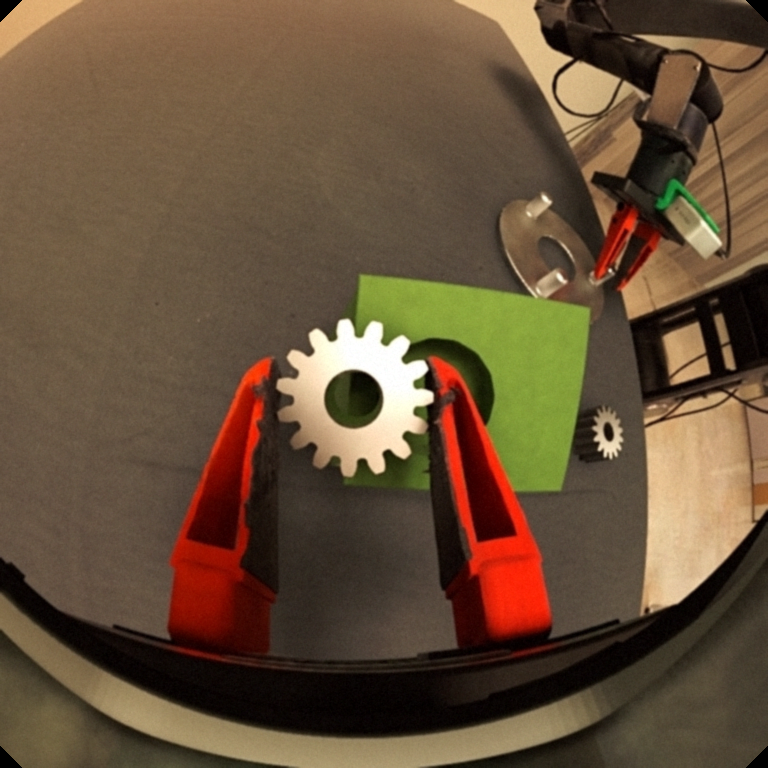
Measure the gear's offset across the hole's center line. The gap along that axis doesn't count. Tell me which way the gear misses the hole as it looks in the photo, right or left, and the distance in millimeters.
Left, 28.3 millimeters

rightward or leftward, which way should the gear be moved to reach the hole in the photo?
rightward

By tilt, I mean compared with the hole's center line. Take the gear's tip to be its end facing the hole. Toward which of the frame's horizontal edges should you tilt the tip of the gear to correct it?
Toward the top edge

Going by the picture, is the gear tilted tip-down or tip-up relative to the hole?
tip-down

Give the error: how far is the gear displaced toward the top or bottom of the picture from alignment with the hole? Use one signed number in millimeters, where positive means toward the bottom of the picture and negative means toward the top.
-3.5 mm
